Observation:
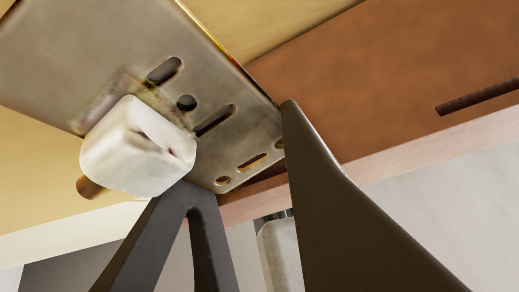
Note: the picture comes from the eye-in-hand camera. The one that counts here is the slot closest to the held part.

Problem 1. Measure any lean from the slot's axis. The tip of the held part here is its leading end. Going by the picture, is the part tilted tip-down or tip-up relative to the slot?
tip-down

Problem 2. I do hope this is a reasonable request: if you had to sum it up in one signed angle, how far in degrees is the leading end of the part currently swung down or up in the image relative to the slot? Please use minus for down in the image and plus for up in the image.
-6°

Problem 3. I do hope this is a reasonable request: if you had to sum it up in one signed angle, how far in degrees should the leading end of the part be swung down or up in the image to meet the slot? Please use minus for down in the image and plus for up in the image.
+6°

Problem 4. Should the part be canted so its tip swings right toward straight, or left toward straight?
Left

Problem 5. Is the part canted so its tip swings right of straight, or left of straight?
Right

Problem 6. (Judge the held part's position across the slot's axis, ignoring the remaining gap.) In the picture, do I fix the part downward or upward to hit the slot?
Fix it upward in the picture.

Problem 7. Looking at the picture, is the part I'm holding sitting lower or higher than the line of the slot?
lower

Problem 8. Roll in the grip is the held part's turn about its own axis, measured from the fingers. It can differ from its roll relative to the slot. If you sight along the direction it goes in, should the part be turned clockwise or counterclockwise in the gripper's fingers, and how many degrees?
Clockwise, 6 degrees

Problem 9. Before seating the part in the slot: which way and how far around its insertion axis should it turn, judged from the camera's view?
clockwise 8°

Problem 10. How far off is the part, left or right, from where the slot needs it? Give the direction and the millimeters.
2.1 mm right

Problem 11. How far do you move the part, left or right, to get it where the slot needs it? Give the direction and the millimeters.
2.1 mm left
